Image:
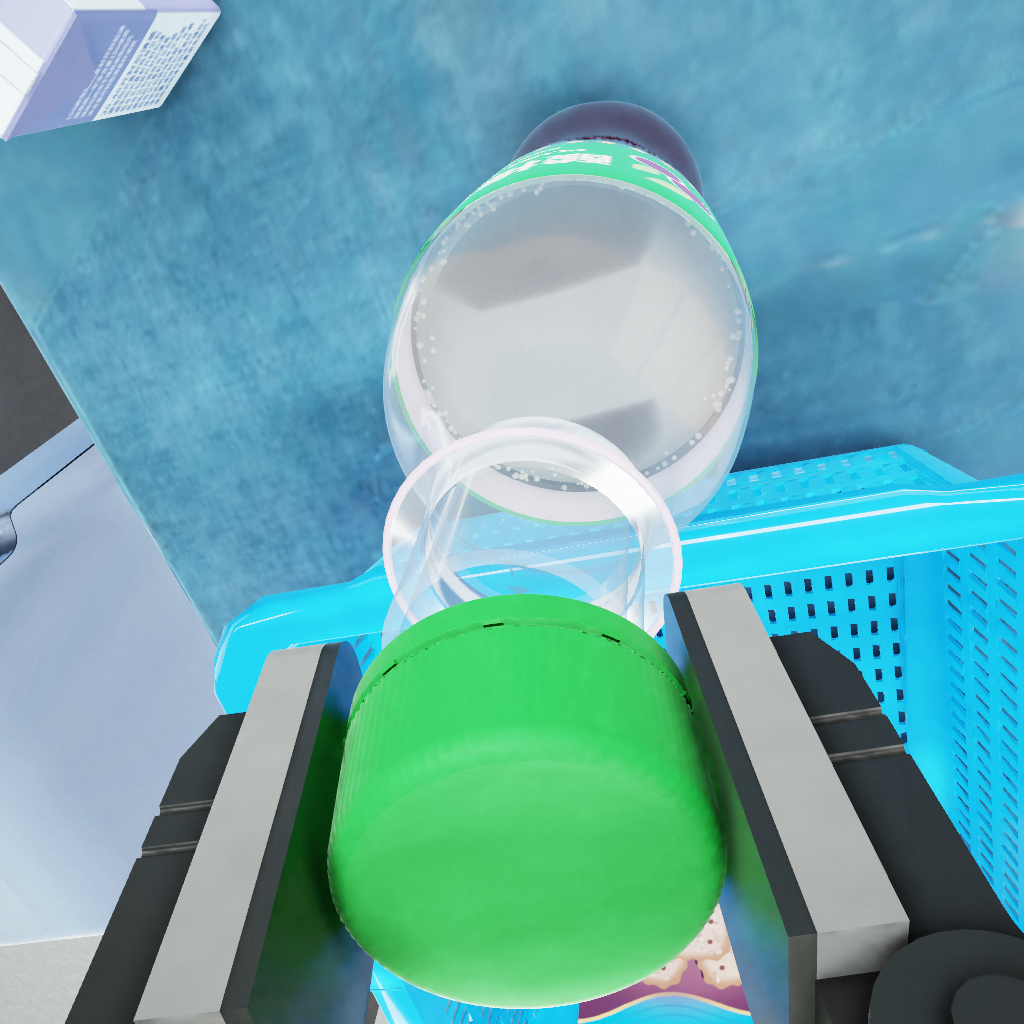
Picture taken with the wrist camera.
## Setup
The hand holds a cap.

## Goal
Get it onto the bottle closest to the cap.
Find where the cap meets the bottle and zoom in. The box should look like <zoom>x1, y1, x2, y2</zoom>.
<zoom>220, 440, 780, 1000</zoom>
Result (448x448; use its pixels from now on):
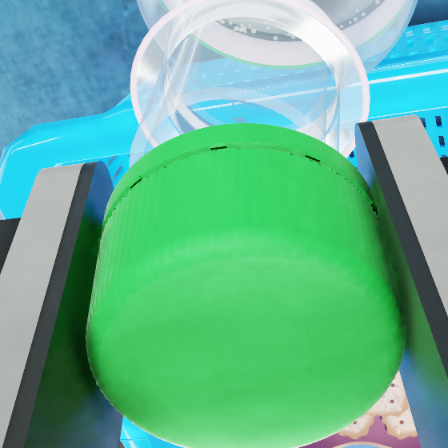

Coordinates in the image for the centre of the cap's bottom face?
[241, 235]

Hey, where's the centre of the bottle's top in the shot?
[232, 176]

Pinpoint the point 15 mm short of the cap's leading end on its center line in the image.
[246, 348]

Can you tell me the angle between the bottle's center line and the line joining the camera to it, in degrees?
39 deg

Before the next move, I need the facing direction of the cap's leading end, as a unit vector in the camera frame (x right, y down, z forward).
[-0.02, -0.49, 0.87]

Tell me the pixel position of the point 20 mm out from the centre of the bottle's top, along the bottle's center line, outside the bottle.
[205, 311]

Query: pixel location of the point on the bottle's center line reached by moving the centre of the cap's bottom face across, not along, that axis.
[225, 213]

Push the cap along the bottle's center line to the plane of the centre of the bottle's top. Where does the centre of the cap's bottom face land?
[247, 197]

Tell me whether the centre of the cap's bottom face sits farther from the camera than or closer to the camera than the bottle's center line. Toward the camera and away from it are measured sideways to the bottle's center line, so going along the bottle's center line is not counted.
Farther

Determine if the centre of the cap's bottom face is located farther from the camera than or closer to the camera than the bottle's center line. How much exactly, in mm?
Farther, 3 mm

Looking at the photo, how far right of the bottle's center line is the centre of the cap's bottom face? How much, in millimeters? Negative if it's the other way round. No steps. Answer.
2

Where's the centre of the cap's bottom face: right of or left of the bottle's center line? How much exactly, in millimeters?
Right, 2 mm

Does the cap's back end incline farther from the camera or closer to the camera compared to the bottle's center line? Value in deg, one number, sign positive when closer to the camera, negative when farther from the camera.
2
